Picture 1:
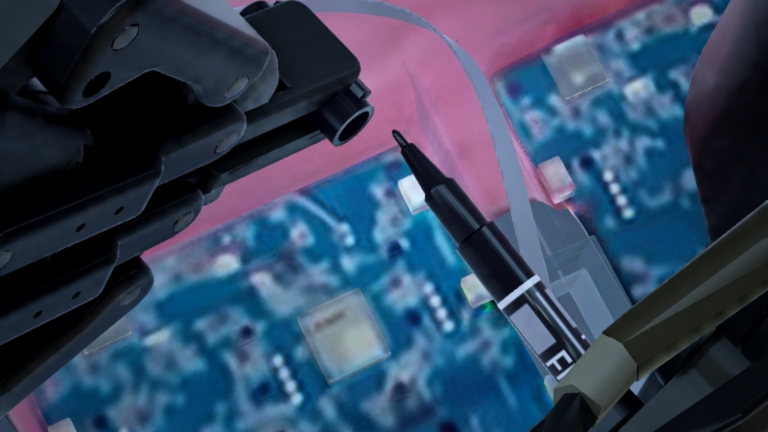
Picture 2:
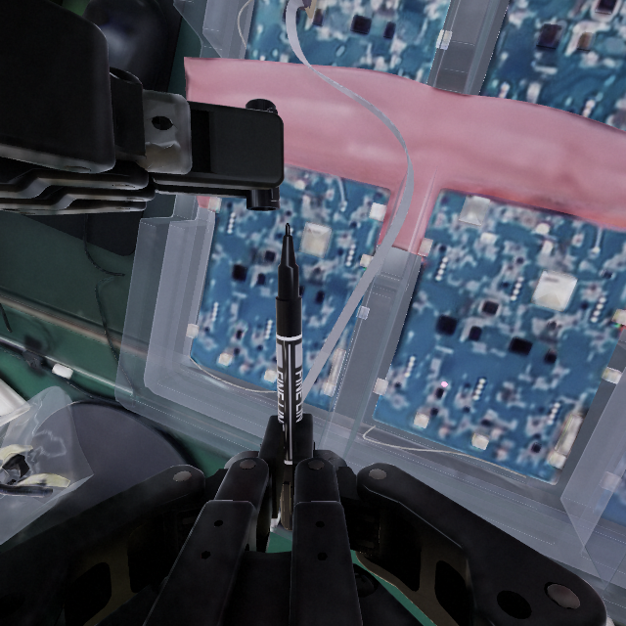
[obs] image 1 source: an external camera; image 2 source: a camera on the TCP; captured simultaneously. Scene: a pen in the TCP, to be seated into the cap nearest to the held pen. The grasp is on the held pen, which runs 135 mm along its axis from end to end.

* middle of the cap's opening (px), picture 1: [353, 126]
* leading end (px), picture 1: [392, 130]
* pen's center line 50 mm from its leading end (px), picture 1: [547, 330]
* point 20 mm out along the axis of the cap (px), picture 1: [420, 197]
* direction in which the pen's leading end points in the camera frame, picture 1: [-0.61, -0.79, 0.10]
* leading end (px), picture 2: [287, 222]
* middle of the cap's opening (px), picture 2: [263, 208]
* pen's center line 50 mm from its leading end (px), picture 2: [289, 356]
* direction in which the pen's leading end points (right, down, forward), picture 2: [0.01, -0.94, -0.33]
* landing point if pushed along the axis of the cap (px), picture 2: [287, 210]
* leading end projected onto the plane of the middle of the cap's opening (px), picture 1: [379, 115]
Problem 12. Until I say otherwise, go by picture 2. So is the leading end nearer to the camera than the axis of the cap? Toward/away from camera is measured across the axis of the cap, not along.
no
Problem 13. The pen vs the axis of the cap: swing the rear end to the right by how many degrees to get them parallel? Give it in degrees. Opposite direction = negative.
-1
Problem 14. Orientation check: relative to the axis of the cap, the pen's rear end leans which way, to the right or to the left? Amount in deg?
right, 1 degree
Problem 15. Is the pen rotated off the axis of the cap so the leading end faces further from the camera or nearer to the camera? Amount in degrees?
nearer, 12 degrees
